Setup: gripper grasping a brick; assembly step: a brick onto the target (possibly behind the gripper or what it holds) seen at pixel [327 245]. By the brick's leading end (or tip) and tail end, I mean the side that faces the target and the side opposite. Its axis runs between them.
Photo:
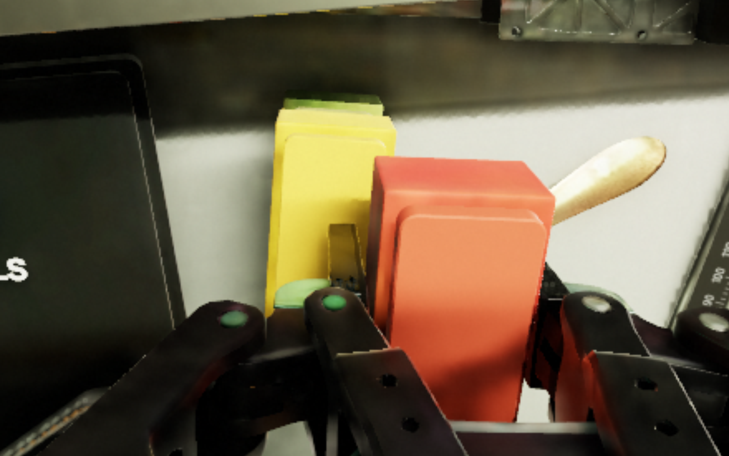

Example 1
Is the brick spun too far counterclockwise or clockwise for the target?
Counterclockwise

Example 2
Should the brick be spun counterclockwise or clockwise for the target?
Clockwise

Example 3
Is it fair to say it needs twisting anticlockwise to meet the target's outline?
No

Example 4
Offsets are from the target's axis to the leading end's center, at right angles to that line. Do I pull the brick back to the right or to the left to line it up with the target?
left

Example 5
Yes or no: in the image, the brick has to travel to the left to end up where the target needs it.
Yes

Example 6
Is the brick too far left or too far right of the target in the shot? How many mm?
Right, 23.5 mm

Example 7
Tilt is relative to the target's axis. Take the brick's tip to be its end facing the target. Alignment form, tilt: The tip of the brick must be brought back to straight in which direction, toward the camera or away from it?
The tip must be brought back 6° away from the camera.
